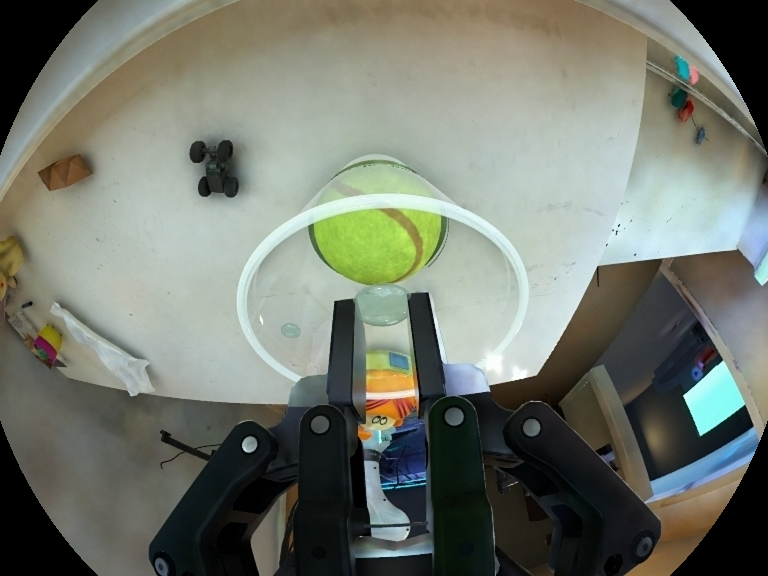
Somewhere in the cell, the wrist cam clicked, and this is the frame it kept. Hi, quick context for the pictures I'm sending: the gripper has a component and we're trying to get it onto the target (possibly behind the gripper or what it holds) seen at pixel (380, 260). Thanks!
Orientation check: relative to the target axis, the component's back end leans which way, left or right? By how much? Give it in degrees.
Left, 1°

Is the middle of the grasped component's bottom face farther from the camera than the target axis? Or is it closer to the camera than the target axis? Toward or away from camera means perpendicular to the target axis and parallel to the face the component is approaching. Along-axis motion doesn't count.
Closer

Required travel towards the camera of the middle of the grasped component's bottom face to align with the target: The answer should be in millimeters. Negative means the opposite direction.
-3.7

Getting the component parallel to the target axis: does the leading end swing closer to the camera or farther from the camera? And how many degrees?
Farther, 8°
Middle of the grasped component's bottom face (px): [382, 298]
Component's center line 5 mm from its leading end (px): [383, 310]
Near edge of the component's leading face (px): [381, 279]
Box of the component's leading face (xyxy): [353, 279, 411, 314]
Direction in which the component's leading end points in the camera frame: [-0.05, -0.78, 0.62]
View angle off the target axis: 38°
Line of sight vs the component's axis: 54°
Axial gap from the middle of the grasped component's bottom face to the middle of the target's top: 26.1 mm
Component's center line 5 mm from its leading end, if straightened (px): [383, 309]
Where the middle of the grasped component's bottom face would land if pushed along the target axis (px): [379, 253]
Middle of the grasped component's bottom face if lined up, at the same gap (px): [383, 306]
